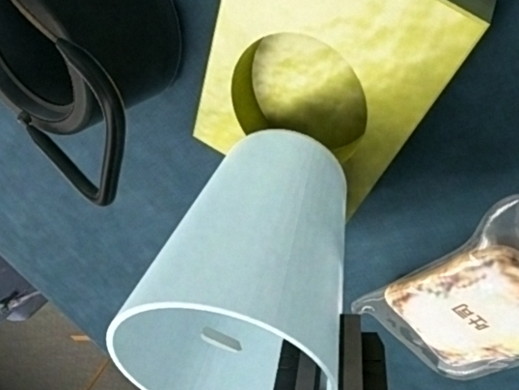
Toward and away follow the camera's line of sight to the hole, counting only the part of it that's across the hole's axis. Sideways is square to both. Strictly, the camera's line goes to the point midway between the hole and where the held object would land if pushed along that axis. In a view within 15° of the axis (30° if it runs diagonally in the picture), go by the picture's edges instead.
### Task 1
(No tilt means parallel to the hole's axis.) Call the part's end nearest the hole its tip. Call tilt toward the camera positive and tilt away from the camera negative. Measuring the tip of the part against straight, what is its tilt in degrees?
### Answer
-7°

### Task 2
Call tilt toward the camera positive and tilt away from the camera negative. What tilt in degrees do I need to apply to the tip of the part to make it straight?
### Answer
+7°

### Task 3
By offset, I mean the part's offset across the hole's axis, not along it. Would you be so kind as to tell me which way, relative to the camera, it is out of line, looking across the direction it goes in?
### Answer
Away from the camera

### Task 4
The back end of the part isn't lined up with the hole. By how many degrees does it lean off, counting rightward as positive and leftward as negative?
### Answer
+10°
